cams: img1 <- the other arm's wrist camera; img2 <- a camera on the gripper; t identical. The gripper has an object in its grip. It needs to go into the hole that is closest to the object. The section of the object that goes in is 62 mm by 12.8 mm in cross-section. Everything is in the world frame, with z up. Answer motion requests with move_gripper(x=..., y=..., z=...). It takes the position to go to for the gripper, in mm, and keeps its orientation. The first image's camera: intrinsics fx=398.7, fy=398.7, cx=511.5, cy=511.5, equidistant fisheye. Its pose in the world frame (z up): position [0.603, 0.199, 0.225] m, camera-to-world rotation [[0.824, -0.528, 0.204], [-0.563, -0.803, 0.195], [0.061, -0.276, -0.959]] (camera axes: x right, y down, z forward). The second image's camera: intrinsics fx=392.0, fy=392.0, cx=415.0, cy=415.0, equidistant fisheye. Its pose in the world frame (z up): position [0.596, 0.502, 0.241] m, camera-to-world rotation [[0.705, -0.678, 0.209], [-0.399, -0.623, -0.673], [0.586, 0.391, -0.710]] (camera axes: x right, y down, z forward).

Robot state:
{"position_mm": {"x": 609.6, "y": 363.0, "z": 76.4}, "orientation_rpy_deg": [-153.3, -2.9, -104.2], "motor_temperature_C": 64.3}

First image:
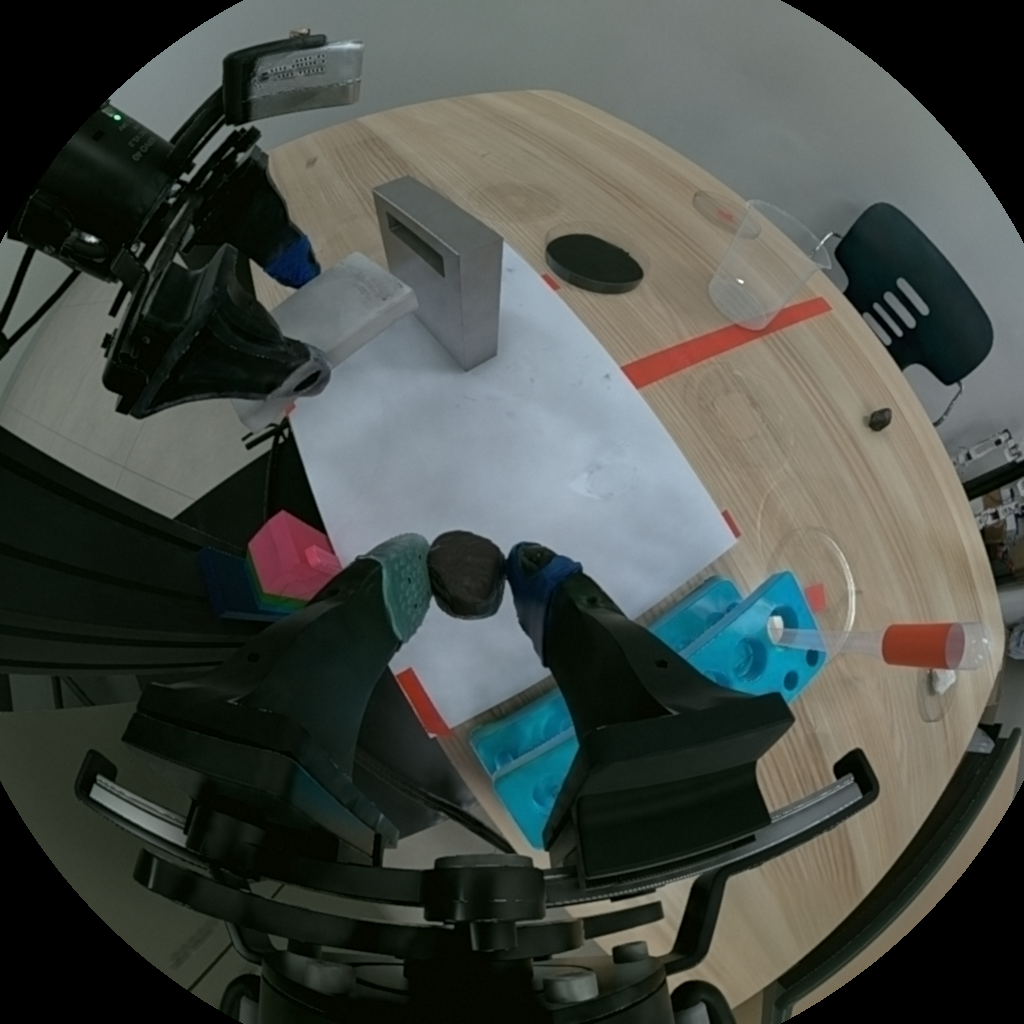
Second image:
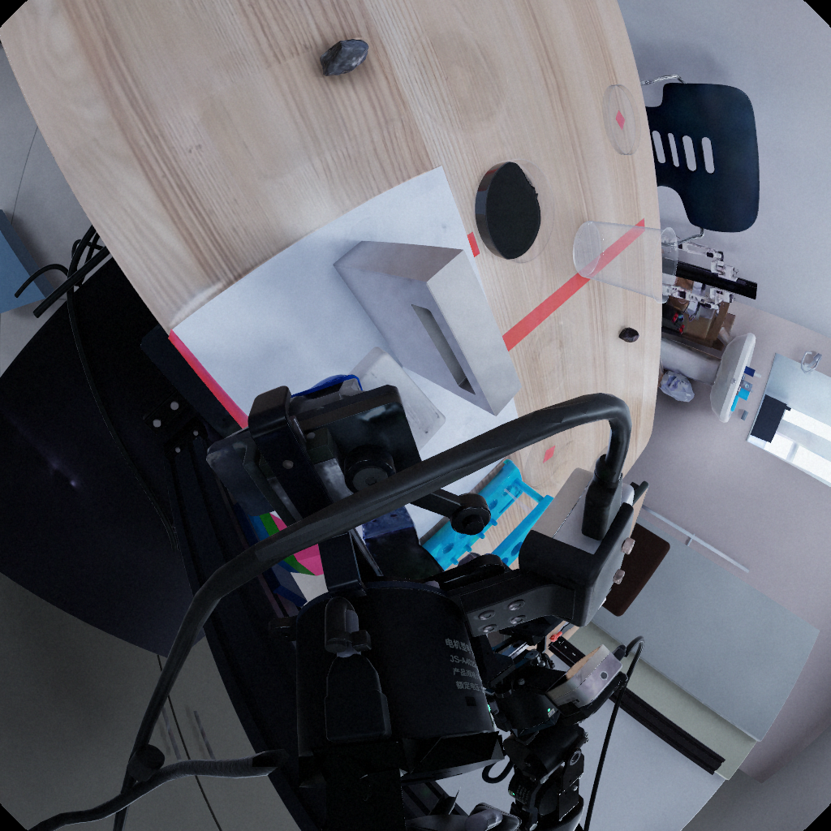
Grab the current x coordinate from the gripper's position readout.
609.6 mm
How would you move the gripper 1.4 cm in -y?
move_gripper(x=609.6, y=349.0, z=76.4)
